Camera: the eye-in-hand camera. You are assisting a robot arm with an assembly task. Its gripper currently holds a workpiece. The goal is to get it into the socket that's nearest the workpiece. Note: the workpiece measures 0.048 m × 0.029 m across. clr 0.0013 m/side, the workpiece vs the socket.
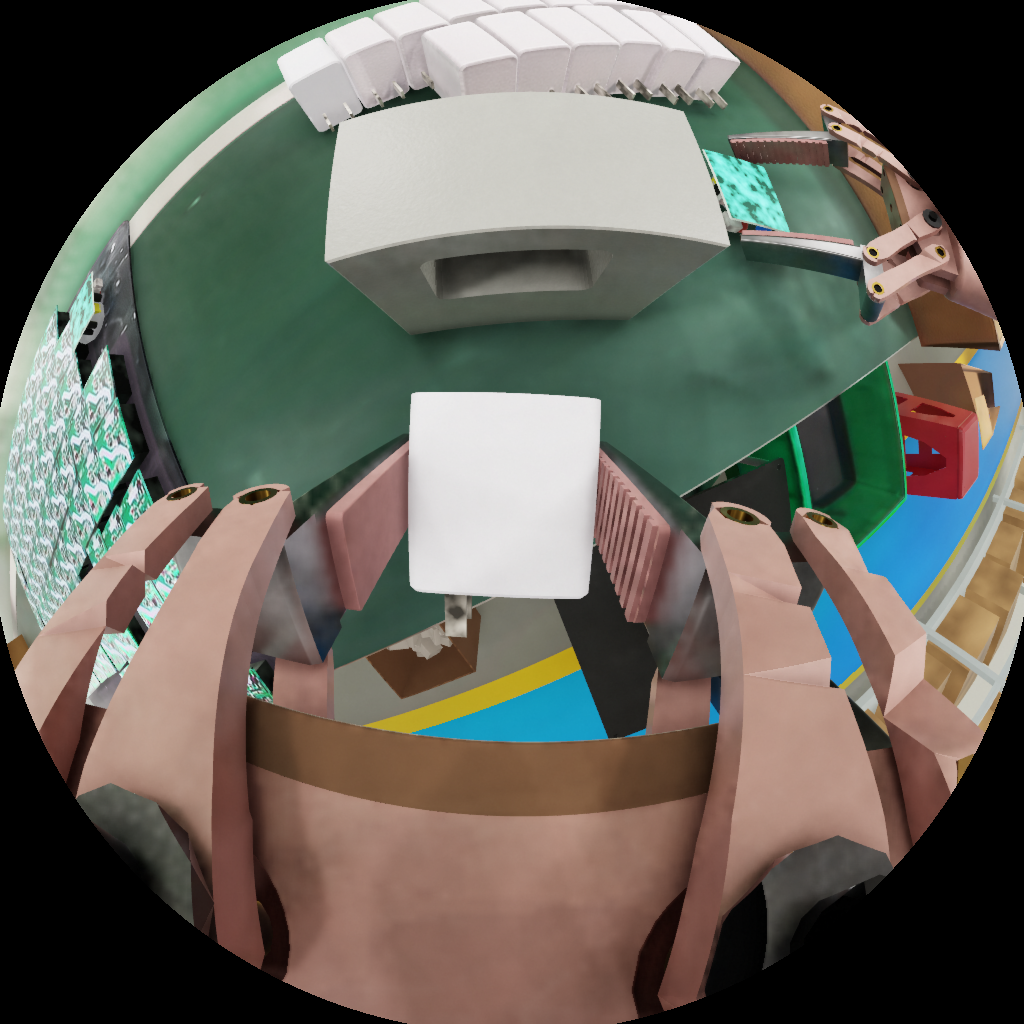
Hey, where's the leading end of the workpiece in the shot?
[506, 402]

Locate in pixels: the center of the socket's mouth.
[516, 274]

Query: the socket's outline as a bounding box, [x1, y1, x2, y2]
[416, 251, 617, 300]

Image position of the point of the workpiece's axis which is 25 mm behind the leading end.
[503, 491]

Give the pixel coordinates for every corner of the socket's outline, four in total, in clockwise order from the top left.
[416, 262], [617, 251], [590, 290], [438, 300]

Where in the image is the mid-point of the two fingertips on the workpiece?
[503, 468]

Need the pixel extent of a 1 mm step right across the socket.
3.5

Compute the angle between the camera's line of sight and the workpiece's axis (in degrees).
81.2

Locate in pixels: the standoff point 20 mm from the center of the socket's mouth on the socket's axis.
[522, 337]

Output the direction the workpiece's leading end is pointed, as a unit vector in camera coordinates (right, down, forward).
[0.04, -0.99, -0.15]

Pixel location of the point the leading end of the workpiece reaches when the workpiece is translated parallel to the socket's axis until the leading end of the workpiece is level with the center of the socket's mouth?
[494, 275]

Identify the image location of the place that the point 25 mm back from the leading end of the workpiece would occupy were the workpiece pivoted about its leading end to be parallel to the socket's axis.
[514, 489]

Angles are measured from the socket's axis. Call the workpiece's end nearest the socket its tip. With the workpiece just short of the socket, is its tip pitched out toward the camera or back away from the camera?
Back away from the camera

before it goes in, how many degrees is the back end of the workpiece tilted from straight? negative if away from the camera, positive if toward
+5.8°

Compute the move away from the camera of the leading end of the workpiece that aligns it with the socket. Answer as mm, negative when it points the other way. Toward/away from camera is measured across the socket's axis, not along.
1

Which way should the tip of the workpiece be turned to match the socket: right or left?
Left

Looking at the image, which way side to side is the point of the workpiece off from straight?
Right

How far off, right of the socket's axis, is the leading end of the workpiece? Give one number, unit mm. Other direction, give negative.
-6

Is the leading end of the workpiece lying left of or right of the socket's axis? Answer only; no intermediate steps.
left

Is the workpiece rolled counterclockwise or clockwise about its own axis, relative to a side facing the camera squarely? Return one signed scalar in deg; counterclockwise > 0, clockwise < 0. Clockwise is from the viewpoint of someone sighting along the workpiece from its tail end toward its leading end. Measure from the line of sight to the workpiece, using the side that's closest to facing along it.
1.7

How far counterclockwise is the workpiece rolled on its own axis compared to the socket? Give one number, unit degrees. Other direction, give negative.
1.5
